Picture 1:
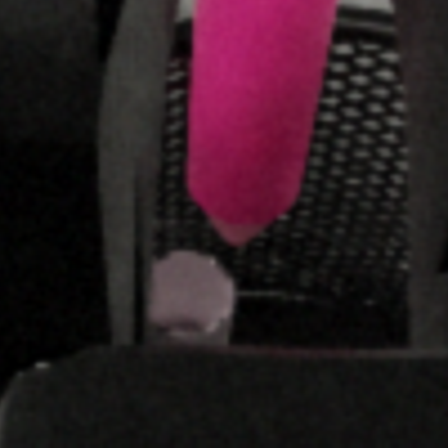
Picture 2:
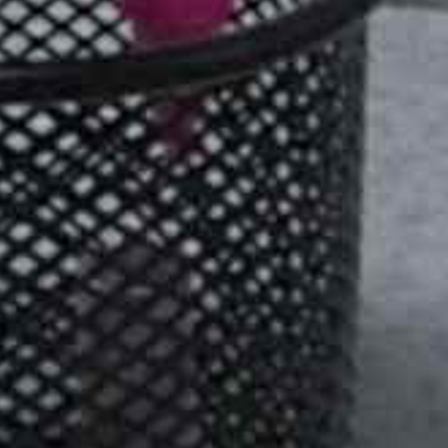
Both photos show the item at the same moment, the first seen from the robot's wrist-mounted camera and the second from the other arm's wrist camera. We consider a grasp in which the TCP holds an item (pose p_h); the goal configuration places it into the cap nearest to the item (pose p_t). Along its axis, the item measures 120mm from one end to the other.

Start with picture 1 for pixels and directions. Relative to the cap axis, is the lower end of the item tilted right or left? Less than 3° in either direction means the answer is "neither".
neither
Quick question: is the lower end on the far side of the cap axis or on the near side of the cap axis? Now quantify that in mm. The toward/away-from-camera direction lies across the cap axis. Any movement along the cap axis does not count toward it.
3.9 mm to the far side
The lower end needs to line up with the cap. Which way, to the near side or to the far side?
Near side
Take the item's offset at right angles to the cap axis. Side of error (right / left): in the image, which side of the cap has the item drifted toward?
Right
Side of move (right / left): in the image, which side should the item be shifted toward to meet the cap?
Left
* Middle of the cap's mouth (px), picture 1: (184, 293)
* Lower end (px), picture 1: (236, 237)
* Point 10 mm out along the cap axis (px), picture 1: (186, 272)
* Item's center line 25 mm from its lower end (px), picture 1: (244, 170)
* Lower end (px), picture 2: (180, 163)
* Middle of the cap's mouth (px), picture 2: (133, 266)
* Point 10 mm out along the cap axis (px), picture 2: (132, 201)
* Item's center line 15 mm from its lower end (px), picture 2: (178, 60)
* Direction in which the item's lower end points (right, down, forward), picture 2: [0.03, 0.94, 0.33]
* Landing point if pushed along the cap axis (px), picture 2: (182, 280)
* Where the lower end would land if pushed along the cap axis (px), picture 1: (230, 277)
